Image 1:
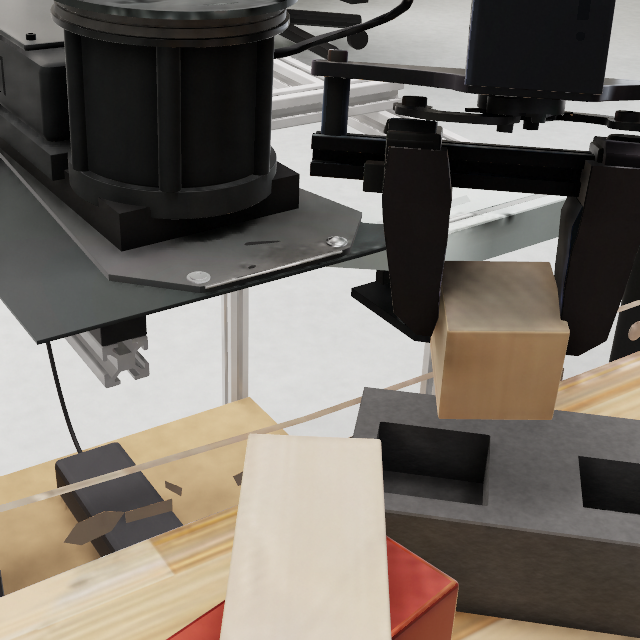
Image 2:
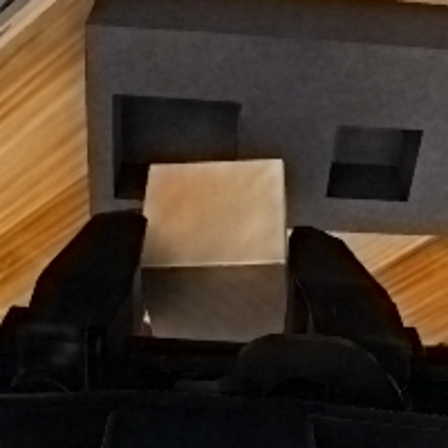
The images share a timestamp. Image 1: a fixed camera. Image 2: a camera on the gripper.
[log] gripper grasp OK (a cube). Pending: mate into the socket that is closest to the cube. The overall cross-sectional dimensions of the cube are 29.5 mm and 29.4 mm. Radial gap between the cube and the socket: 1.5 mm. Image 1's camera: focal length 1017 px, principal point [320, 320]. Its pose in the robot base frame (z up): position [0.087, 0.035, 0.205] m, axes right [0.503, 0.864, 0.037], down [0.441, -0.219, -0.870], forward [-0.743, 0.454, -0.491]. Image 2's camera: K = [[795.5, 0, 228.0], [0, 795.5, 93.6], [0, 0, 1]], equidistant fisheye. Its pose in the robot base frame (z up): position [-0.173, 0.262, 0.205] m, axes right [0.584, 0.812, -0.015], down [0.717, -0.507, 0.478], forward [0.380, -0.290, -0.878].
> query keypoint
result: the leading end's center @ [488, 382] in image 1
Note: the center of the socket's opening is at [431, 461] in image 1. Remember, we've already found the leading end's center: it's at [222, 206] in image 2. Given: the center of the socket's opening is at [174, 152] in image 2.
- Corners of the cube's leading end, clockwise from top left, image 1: [429, 346], [534, 347], [552, 421], [438, 420]
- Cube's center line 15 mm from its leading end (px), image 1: [494, 339]
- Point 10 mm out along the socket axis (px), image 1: [434, 432]
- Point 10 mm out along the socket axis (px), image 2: [171, 174]
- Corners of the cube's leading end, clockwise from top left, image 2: [149, 163], [282, 157], [288, 246], [168, 250]
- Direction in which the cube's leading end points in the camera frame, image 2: [0.03, -0.62, 0.79]
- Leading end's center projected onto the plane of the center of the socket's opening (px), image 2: [224, 146]
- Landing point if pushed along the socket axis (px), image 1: [477, 460]
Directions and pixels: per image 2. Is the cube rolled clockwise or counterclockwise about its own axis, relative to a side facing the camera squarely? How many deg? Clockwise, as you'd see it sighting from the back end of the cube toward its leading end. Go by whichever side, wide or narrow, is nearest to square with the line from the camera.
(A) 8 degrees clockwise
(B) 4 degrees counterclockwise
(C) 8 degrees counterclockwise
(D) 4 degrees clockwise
C
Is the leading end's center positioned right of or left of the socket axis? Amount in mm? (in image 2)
12.7 mm right
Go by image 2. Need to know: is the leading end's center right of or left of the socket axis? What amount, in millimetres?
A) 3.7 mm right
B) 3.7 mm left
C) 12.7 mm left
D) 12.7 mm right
D
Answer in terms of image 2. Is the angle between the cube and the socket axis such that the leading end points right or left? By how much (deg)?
0 degrees
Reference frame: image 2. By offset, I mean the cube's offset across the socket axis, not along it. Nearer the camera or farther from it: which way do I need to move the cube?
Farther from it.
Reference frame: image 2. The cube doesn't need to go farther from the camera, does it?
Yes, it does.
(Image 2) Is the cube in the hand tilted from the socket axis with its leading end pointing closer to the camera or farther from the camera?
Closer
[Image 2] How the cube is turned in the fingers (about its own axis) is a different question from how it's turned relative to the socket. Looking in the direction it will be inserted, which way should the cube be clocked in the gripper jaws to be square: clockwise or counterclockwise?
Clockwise
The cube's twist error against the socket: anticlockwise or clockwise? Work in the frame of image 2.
The twist error is anticlockwise.
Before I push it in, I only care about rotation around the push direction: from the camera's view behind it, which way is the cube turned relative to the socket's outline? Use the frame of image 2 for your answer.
Counterclockwise
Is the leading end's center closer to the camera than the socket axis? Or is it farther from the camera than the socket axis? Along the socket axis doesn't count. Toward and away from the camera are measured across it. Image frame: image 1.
Farther
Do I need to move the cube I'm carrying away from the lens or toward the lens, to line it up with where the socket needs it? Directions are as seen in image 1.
I need to move it toward the lens.
